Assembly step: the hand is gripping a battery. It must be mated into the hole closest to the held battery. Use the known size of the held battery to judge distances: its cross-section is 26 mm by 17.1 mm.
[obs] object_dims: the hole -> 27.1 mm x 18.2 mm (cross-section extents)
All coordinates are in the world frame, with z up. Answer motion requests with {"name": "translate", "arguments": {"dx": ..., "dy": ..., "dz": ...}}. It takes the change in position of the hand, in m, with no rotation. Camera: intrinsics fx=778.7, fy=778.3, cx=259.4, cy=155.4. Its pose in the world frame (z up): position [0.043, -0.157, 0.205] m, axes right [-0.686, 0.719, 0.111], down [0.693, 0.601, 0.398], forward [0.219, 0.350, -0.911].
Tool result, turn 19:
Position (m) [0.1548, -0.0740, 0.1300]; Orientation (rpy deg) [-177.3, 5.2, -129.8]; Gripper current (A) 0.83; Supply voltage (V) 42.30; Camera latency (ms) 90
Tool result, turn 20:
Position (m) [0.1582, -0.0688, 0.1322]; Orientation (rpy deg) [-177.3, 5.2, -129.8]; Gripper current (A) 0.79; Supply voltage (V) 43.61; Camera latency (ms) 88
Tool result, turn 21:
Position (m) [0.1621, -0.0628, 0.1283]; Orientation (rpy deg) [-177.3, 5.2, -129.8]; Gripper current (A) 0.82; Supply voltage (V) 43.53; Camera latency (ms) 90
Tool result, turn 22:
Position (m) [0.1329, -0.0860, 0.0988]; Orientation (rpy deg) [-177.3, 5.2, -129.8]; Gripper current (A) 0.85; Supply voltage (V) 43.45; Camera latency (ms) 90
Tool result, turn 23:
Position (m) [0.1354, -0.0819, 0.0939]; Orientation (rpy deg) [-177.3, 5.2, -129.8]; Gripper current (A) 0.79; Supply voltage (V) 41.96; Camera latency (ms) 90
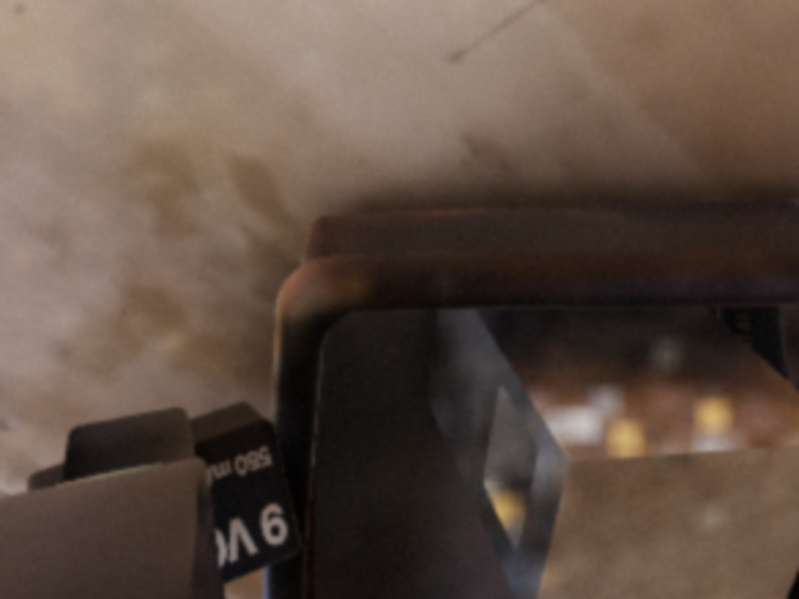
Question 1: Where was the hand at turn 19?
[0.1548, -0.0740, 0.1300]

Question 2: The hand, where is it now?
[0.1354, -0.0819, 0.0939]
